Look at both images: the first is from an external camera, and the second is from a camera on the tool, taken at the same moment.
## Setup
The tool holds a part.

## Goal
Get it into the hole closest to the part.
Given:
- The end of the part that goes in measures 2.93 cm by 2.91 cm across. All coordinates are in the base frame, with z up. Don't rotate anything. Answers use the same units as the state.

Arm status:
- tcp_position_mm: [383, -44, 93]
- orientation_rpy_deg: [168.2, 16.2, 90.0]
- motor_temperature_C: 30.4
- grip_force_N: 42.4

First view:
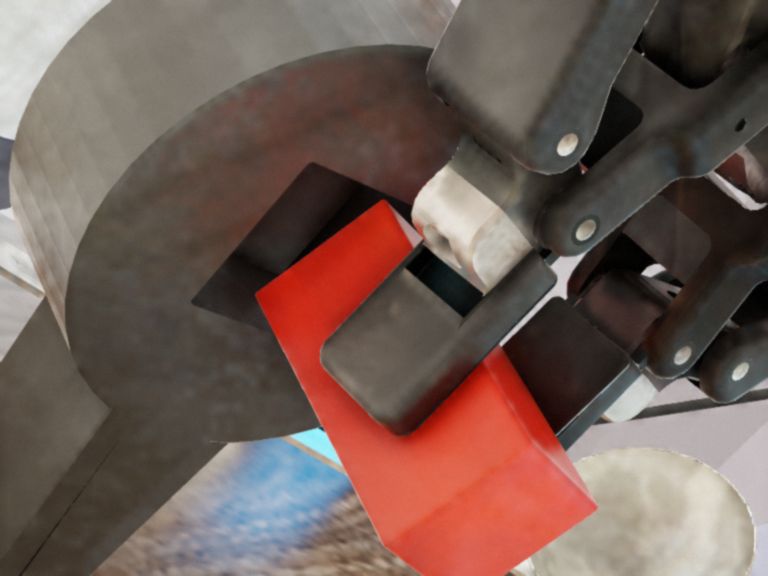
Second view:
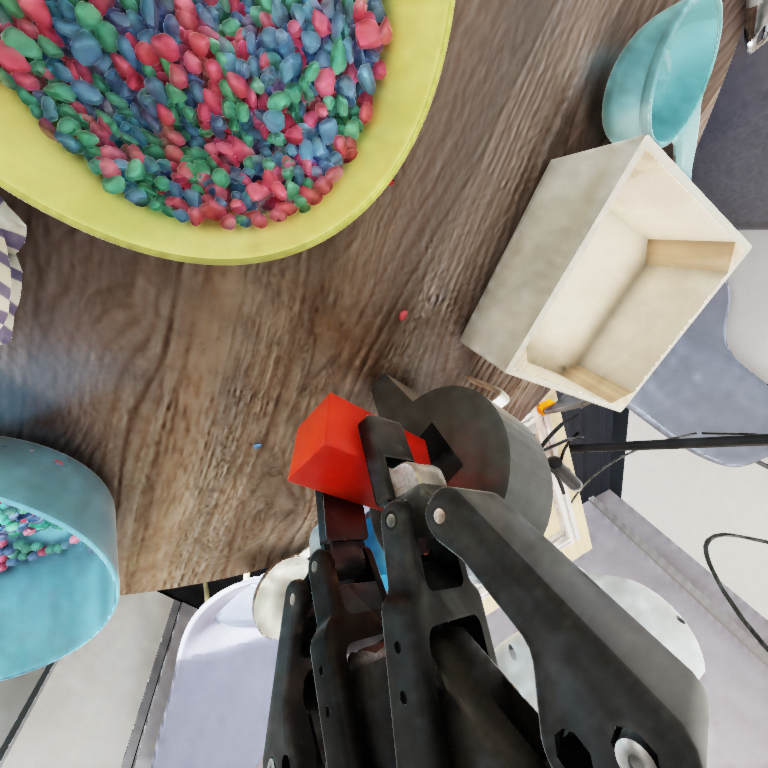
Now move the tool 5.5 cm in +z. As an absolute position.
[383, -44, 148]
